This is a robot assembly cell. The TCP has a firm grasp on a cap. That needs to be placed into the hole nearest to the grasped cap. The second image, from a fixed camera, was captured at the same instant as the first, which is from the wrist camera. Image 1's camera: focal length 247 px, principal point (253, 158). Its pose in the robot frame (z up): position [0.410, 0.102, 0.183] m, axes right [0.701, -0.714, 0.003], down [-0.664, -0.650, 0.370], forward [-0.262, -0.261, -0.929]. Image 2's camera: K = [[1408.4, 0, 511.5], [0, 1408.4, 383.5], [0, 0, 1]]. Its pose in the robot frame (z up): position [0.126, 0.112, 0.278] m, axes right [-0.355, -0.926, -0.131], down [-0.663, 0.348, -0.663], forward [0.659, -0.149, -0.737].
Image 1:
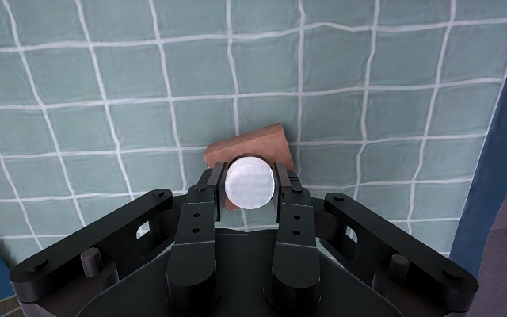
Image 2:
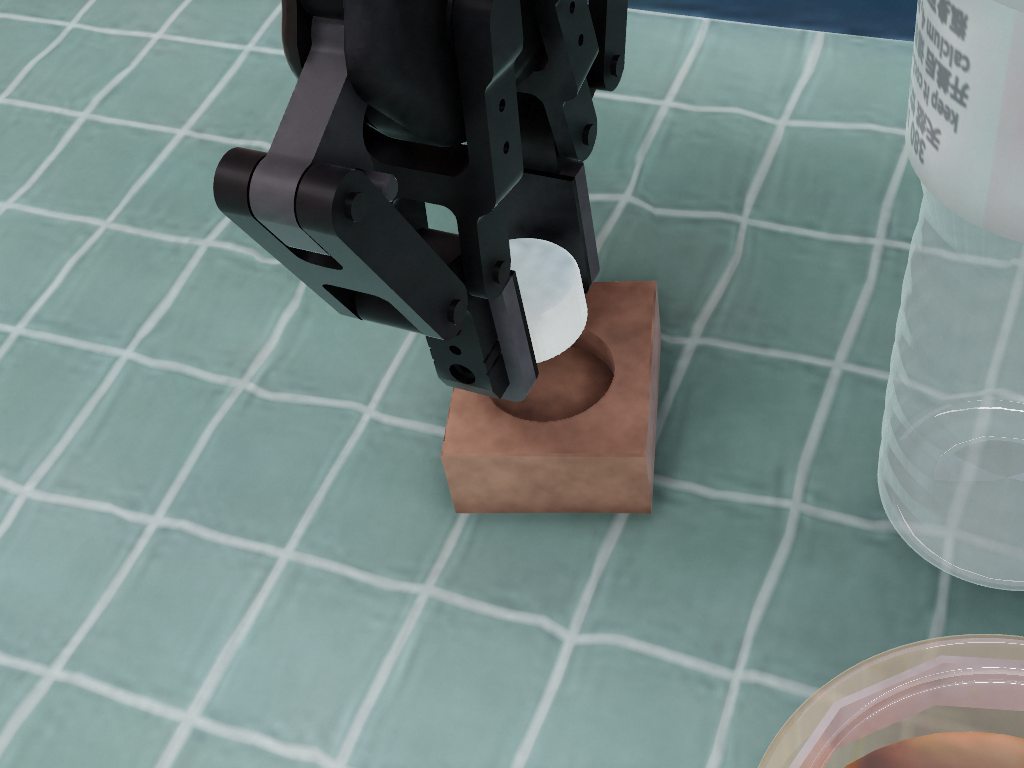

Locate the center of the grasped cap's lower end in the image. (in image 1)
(249, 178)

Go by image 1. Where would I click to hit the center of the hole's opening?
(249, 174)

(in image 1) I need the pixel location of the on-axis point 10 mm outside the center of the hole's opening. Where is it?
(249, 180)

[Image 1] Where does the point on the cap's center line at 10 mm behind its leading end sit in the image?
(249, 185)

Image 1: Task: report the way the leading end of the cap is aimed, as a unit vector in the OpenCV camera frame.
[0.00, -0.34, 0.94]

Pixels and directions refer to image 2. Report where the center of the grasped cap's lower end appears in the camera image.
(524, 320)

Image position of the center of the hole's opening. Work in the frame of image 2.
(548, 371)

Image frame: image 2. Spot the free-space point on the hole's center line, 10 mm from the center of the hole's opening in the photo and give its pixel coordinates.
(544, 343)

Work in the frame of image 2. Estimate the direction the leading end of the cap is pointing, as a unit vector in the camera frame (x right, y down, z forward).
[0.16, 0.67, 0.72]

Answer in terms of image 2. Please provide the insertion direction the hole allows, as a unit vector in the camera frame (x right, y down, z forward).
[0.13, 0.66, 0.74]

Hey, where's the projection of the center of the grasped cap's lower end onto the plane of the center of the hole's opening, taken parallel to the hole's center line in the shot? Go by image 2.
(532, 366)

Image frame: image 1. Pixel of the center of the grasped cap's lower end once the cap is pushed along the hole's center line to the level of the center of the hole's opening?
(250, 168)

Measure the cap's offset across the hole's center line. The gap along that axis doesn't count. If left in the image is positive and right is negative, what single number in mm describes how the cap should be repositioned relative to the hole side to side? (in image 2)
-3.7 mm

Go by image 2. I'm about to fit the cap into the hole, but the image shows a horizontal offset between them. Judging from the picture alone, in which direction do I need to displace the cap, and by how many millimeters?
Right, 3.7 mm.

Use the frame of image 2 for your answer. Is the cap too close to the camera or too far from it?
Too far
